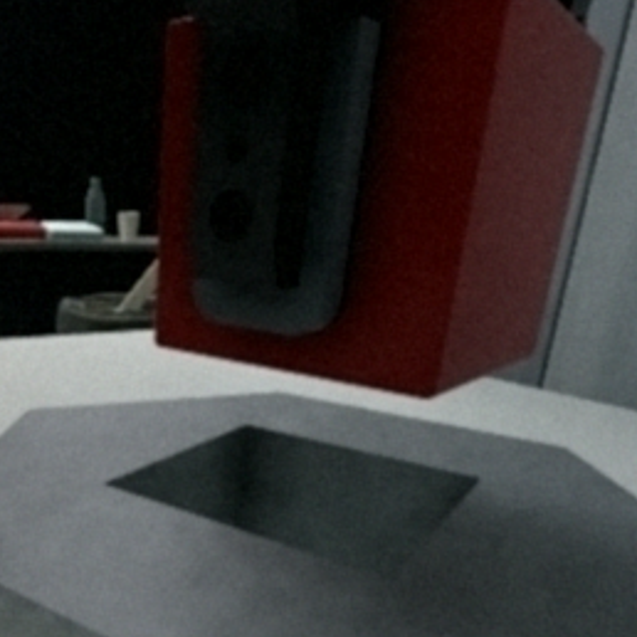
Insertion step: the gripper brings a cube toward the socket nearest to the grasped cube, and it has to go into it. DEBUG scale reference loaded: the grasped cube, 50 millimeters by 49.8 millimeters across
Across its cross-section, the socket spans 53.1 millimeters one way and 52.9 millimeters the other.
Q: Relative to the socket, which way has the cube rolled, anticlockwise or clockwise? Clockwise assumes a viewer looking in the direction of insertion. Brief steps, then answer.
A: Across its bottom, its midline runs from (232, 334) to (491, 377)
Matched to the socket, that would run from (227, 335) to (495, 375)
So it's rolled about 5° clockwise
Answer: Clockwise

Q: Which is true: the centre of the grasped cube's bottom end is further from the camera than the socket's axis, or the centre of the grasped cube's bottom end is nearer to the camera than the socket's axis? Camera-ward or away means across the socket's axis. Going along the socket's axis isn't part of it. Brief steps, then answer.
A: Bottom at (346, 353), socket at (299, 481)
Gap along the axis ≈ 24.2 mm
Pushed straight in, it lands at (328, 478)
Its miss has a component of 6.0 px further from the camera
Scale that way ≈ 1.8 px/mm
Offset = 6.0 / 1.8 = 3.3 mm
Answer: Further
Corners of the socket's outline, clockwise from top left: (101, 483), (246, 423), (482, 478), (390, 580)
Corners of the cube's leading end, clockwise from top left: (150, 347), (296, 324), (535, 358), (431, 403)
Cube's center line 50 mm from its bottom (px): (390, 32)
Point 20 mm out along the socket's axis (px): (311, 377)
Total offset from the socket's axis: 6.3 mm
